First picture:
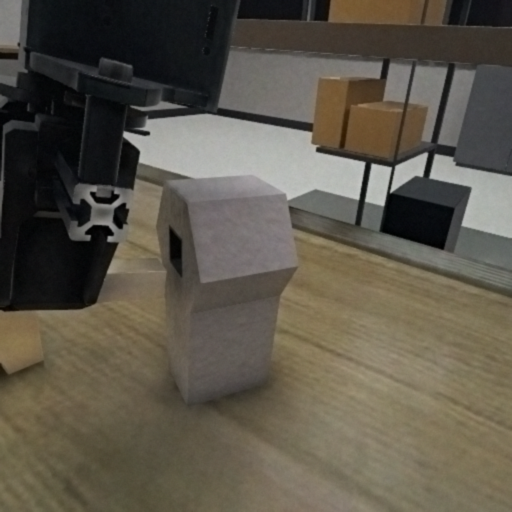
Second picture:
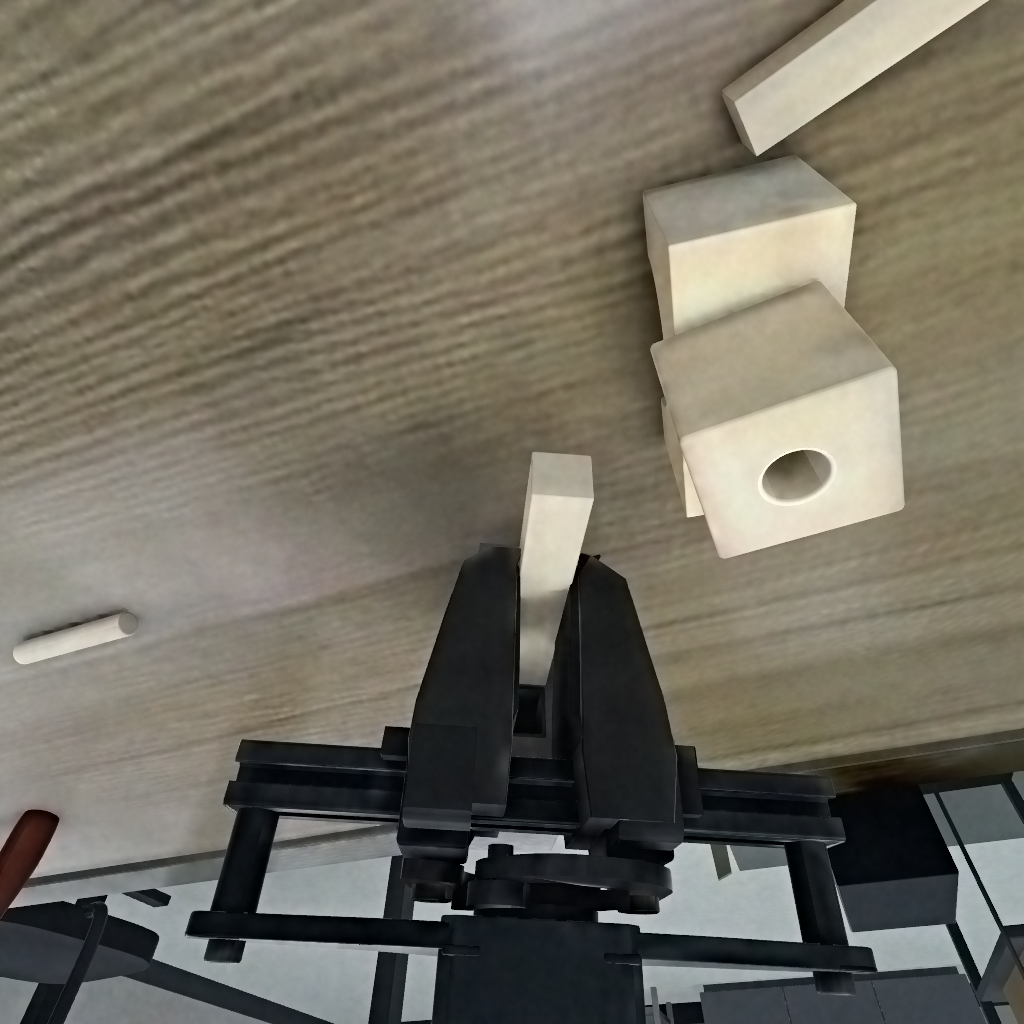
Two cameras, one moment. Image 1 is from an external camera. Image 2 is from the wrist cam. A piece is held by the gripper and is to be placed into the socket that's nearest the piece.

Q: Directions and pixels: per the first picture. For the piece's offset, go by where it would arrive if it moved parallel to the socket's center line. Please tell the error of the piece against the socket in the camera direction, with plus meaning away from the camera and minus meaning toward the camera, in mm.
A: +5.6 mm

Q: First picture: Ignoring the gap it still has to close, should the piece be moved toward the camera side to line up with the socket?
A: Yes

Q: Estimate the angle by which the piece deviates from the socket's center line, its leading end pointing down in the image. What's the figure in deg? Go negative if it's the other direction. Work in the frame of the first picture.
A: +6

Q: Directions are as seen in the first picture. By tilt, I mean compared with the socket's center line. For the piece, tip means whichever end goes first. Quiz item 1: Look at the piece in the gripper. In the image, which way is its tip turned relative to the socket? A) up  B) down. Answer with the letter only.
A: B

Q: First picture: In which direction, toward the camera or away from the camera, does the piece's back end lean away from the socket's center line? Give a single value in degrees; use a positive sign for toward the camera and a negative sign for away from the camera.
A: +5

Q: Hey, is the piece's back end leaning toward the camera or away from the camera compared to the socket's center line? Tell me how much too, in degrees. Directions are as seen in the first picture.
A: toward, 5°
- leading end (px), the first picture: [160, 277]
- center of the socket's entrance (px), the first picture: [175, 251]
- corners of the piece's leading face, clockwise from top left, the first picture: [157, 257], [167, 270], [163, 298], [154, 284]
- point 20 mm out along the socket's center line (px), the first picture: [111, 259]
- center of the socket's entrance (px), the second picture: [517, 710]
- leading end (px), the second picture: [525, 665]
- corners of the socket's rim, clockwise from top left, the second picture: [494, 687], [541, 690], [542, 734], [492, 731]
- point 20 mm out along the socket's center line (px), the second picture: [527, 662]
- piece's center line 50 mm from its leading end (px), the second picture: [548, 543]
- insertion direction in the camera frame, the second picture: [-0.10, 0.74, 0.67]
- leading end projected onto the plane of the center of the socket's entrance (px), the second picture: [523, 676]
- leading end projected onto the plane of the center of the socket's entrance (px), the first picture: [174, 275]
